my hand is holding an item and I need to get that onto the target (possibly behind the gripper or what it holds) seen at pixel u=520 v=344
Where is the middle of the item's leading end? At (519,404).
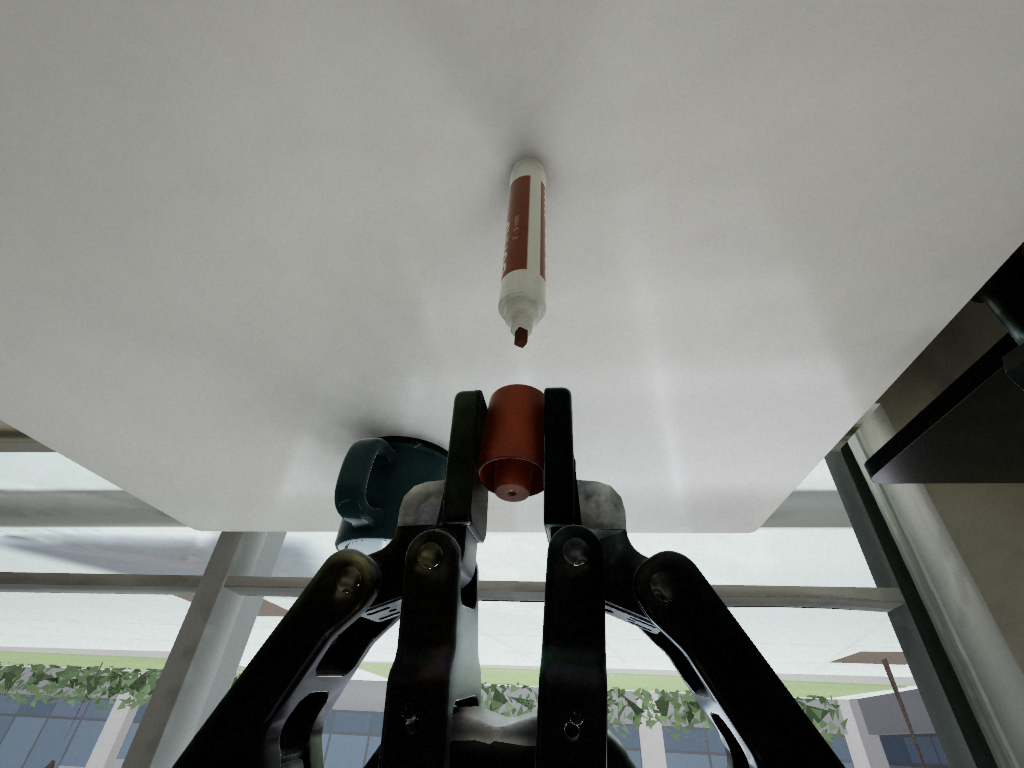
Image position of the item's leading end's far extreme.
(518,424)
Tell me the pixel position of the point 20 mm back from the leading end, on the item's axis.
(514,460)
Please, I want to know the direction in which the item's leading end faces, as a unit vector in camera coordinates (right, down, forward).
[0.08, -0.71, 0.70]
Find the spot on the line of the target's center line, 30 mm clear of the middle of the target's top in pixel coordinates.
(517,416)
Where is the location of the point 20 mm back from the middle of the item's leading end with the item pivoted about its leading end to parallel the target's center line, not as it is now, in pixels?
(517,464)
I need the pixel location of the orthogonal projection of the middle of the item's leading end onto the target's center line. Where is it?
(517,414)
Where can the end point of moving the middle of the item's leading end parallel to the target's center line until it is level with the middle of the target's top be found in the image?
(522,333)
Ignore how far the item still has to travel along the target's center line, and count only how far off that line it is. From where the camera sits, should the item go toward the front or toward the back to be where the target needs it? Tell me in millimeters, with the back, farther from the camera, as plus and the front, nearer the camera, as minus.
+5.3 mm
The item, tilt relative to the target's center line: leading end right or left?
Right
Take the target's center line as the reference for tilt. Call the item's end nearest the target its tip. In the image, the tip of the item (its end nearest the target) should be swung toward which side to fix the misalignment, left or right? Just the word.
left
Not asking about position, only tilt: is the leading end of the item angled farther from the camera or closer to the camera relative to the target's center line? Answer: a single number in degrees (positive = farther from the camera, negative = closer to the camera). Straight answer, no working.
+7
